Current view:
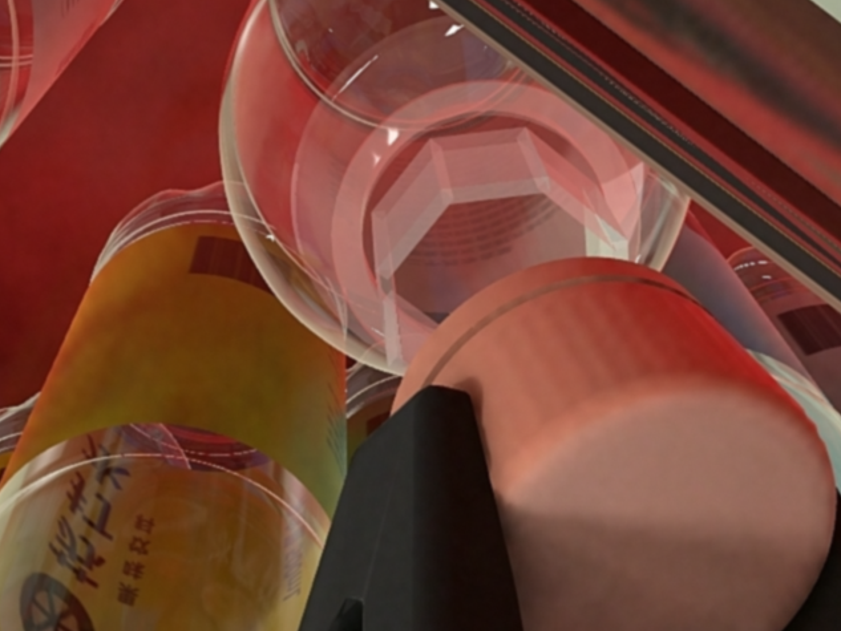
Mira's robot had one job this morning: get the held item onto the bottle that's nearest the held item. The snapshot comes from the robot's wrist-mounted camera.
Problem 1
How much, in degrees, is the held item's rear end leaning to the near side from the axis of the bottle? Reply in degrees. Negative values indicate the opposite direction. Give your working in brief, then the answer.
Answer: Leading end at [561, 425]
20 mm back along its center line: [659, 562]
If it were straight, that would be at [601, 550]
The difference has a component of 31.1 px to the far side
At about 11.96 px/mm, that's 31.1 / 11.96 = 2.6 mm
Its rear end leans asin(2.6 / 20) = 7° that way, so its leading end points to the near side
So: -7

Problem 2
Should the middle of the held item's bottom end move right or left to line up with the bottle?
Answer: Left

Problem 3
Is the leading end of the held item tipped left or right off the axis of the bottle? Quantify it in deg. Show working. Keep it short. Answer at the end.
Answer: Leading end at [561, 425]
20 mm back along its center line: [659, 562]
If it were straight, that would be at [601, 550]
The difference has a component of 52.6 px right
At about 14.34 px/mm, that's 52.6 / 14.34 = 3.7 mm
Its rear end leans asin(3.7 / 20) = 11° that way, so its leading end points left
So: Left, 11 degrees

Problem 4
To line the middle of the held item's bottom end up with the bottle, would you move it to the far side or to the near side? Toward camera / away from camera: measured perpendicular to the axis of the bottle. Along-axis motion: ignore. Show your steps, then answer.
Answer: Leading end at [561, 425], bottle at [505, 304]
Gap along the axis ≈ 15.5 mm
Pushed straight on, it lands at [537, 351]
Its miss has a component of 54.3 px to the far side
Scale that way ≈ 10.13 px/mm
Offset = 54.3 / 10.13 = 5.4 mm
So: Near side
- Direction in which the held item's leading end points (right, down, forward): [-0.28, -0.51, 0.81]
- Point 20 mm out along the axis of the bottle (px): [532, 397]
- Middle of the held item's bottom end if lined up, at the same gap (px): [525, 374]
